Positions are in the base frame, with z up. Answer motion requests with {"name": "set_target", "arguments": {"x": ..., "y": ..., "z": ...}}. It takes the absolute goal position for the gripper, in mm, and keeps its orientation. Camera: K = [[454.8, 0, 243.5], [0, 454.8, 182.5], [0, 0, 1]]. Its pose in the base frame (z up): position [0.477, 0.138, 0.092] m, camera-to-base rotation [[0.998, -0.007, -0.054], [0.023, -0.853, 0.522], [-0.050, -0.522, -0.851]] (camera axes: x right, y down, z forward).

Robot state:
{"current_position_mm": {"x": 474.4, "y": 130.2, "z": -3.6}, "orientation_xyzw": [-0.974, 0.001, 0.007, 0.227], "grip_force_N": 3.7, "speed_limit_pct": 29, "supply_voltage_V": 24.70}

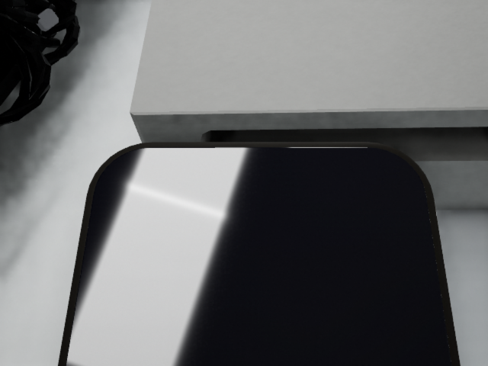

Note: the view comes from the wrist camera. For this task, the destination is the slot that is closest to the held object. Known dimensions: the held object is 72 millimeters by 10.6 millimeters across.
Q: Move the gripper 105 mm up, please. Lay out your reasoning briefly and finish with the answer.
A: Now at {"x": 474.4, "y": 130.2, "z": -3.6}
Move by {"x": 0.0, "y": 0.0, "z": 105.0}
x: 474.4 + 0.0 = 474.4
y: 130.2 + 0.0 = 130.2
z: -3.6 + 105.0 = 101.4
So: {"name": "set_target", "arguments": {"x": 474.4, "y": 130.2, "z": 101.4}}
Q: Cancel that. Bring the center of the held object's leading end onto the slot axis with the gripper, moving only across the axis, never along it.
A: {"name": "set_target", "arguments": {"x": 498.0, "y": 130.2, "z": -11.2}}
